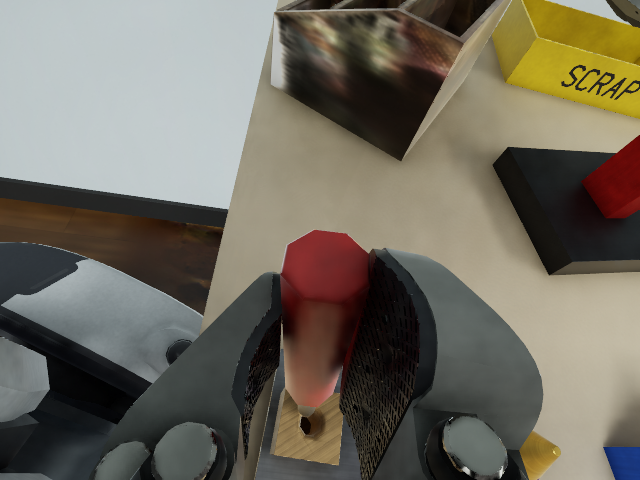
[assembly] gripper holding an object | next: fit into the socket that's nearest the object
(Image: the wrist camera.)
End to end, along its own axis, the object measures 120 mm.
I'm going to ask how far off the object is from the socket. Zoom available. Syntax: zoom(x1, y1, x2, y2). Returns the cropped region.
zoom(230, 350, 330, 450)
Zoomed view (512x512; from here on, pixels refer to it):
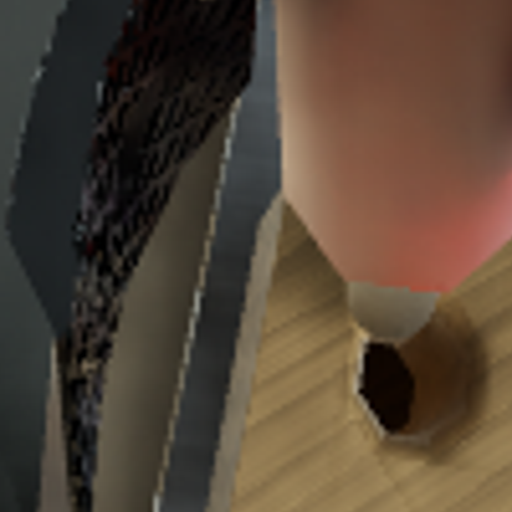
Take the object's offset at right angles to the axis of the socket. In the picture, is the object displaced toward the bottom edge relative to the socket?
No
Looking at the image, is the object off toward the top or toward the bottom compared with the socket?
It's off toward the top of the image.
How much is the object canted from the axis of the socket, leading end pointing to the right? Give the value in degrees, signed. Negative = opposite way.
6.6
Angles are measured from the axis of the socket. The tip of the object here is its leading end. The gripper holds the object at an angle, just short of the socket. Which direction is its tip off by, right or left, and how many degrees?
Right, 6.6 degrees
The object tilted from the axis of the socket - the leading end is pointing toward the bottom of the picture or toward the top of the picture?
Down
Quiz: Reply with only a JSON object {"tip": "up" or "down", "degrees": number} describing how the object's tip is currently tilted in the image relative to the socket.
{"tip": "down", "degrees": 7.3}
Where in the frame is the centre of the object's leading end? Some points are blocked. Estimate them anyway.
[391, 291]
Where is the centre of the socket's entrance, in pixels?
[417, 373]
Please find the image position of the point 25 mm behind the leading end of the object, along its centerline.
[402, 217]
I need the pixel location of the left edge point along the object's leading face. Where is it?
[346, 292]
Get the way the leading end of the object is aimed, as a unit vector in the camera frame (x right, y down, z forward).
[-0.07, 0.63, 0.77]
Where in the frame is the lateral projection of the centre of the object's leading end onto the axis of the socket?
[421, 371]
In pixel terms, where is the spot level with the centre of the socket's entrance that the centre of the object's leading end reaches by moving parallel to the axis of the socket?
[388, 294]
